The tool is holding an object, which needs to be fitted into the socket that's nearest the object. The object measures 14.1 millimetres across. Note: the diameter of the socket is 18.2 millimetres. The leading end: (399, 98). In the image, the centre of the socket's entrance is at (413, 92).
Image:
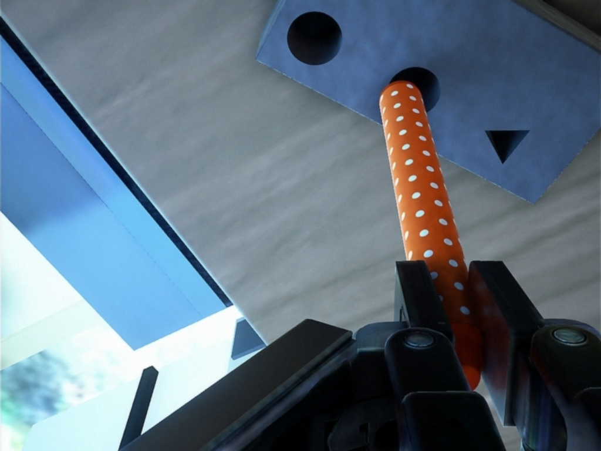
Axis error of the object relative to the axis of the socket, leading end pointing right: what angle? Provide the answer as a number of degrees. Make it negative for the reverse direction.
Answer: -1
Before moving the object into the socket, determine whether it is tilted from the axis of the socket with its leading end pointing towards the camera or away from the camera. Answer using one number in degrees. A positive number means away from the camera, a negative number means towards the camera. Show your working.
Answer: If it were straight, the object would be seen about 25° from end-on
It's seen about 32° from end-on
Its back end leans 32 - 25 = 7° away from the camera, so its leading end points towards the camera
So: -7
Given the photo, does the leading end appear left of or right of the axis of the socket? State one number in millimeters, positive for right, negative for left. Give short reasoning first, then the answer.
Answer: Leading end at (399, 98), socket at (413, 92)
Gap along the axis ≈ 6.4 mm
Pushed straight in, it lands at (398, 90)
Its miss has a component of 14.5 px left
Scale that way ≈ 2.97 px/mm
Offset = 14.5 / 2.97 = 4.9 mm
So: -4.9
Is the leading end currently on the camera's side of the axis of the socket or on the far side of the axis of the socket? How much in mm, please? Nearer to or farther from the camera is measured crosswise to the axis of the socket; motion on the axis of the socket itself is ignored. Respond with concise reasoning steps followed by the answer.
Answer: Leading end at (399, 98), socket at (413, 92)
Gap along the axis ≈ 6.4 mm
Pushed straight in, it lands at (398, 90)
Its miss has a component of 5.0 px towards the camera
Scale that way ≈ 2.7 px/mm
Offset = 5.0 / 2.7 = 1.9 mm
So: Camera's side, 1.9 mm
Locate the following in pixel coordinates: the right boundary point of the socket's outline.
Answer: (440, 86)
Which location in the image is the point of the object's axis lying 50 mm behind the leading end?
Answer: (419, 189)
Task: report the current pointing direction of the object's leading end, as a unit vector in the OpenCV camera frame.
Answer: [-0.01, -0.65, 0.76]
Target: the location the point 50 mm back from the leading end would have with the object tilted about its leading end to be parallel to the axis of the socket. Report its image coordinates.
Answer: (412, 172)
